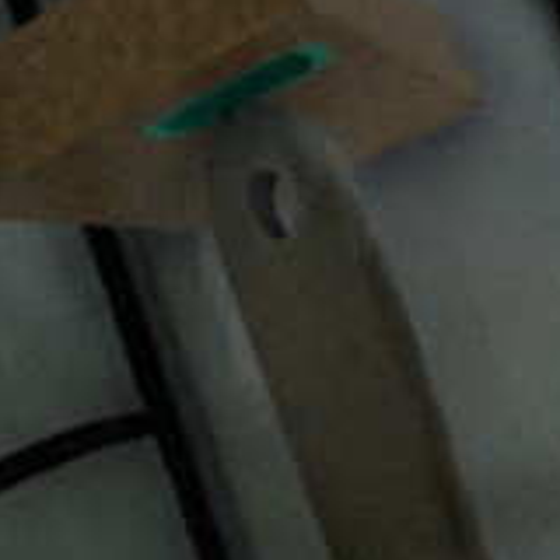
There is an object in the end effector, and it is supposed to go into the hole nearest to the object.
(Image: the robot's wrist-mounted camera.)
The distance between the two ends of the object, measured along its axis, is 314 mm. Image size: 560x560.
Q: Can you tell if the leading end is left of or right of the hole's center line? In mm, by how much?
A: 0.5 mm right

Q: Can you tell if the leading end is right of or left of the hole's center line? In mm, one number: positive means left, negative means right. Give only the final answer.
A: -0.5

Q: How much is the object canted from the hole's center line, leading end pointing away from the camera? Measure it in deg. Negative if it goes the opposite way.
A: 1

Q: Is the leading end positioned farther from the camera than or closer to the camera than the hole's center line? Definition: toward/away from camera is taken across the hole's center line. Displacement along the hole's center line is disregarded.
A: Farther

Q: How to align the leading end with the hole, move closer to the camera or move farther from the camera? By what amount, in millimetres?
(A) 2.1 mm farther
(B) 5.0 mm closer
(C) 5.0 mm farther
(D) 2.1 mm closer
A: B

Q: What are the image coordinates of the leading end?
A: (247, 110)

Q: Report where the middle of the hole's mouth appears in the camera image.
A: (237, 93)

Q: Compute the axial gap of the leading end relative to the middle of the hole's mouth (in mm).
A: 1.3

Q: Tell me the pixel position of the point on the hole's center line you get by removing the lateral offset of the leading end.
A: (240, 101)

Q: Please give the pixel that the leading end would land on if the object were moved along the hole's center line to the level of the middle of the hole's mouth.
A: (244, 102)
